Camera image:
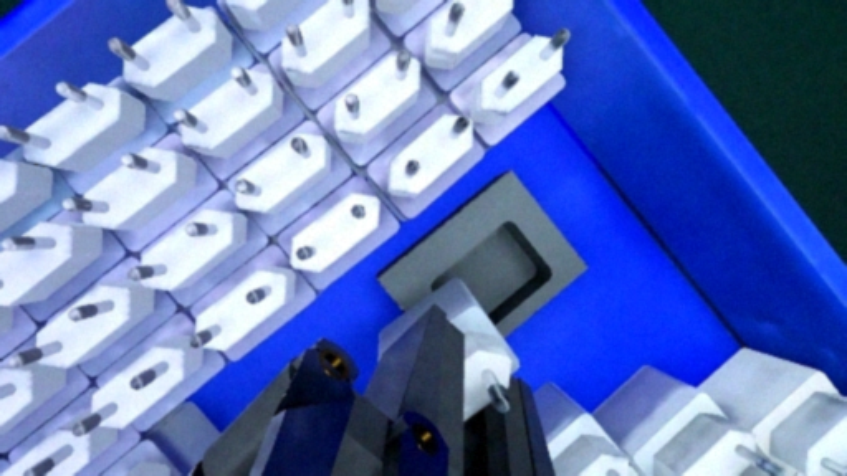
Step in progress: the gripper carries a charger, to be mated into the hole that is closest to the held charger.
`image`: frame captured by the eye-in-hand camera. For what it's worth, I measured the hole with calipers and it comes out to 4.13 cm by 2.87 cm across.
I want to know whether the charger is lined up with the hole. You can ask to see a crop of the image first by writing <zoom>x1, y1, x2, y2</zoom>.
<zoom>230, 76, 630, 476</zoom>
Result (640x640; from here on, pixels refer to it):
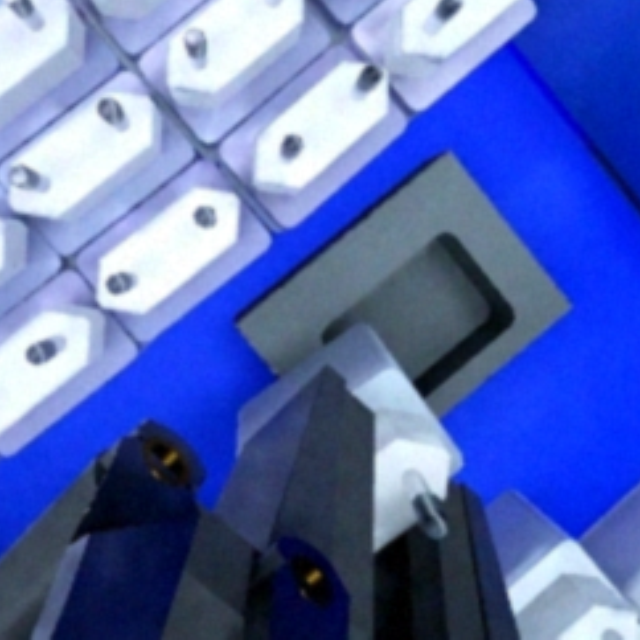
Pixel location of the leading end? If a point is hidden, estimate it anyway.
(329,405)
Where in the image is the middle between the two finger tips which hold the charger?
(361,480)
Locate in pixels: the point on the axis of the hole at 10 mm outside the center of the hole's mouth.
(428,330)
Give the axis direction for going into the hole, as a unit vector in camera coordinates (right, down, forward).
[-0.09, -0.01, 1.00]
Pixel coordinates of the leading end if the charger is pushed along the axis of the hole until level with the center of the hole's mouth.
(327,403)
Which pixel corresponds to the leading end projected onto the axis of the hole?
(421,327)
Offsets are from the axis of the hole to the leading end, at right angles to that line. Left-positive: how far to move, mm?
-22.0 mm
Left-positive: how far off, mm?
22.0 mm
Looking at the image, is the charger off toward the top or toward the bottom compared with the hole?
It's off toward the bottom of the image.
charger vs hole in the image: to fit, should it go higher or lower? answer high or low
high
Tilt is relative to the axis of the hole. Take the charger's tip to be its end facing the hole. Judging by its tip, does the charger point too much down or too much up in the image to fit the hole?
up
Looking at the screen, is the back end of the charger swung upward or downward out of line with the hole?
downward
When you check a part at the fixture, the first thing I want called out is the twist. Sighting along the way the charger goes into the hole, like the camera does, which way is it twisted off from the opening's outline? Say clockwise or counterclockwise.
clockwise
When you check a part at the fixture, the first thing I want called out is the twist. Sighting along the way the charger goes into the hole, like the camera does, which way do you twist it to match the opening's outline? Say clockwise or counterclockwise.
counterclockwise
